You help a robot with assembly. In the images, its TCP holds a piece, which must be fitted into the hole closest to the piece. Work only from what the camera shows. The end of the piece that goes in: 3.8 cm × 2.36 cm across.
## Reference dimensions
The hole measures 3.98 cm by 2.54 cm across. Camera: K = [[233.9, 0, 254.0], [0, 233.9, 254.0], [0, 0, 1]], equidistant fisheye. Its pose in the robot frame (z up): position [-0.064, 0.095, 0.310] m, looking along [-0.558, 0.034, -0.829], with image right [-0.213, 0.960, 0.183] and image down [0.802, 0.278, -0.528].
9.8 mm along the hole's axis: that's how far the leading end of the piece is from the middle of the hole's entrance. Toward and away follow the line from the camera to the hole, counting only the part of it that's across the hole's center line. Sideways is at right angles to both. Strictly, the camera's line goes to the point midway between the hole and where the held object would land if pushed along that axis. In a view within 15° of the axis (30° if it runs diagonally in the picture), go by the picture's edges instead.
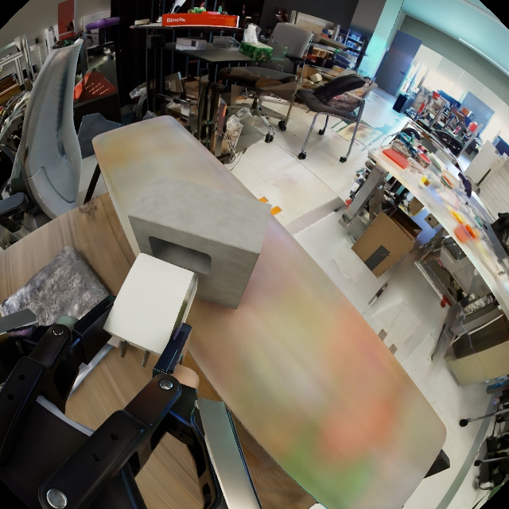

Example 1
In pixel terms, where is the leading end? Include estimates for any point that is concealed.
(168, 271)
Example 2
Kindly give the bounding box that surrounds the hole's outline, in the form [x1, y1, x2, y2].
[147, 234, 211, 275]
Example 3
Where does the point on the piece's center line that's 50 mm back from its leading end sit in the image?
(135, 349)
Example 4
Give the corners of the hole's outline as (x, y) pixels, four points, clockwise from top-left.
(147, 234), (211, 254), (210, 275), (153, 257)
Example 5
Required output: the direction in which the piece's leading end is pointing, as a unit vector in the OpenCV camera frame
[0.22, -0.79, 0.57]
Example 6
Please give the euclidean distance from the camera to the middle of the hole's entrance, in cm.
14.2 cm
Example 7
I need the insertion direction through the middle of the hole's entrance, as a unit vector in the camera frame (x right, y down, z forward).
[0.21, -0.80, 0.56]
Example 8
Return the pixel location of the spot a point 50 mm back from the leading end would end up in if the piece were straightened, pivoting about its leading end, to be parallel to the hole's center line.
(136, 350)
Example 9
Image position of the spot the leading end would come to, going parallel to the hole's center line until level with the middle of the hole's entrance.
(174, 257)
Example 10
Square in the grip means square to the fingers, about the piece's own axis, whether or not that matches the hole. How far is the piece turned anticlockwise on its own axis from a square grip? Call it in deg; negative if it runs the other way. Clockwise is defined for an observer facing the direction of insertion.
-1
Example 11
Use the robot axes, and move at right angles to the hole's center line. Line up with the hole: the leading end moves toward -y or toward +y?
+y
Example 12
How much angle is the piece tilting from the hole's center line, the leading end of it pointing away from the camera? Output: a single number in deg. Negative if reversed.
1
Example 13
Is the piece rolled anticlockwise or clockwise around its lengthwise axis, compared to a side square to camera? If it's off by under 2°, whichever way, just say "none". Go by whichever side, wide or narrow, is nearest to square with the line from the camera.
Anticlockwise
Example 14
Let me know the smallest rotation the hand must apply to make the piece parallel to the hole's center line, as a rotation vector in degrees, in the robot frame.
[0, 1, 0]
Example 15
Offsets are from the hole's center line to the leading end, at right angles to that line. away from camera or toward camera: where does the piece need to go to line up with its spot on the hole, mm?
toward camera, 4.8 mm
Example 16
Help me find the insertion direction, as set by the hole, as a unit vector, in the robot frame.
[-1.00, 0.00, 0.00]
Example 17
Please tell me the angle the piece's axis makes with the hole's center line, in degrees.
1°
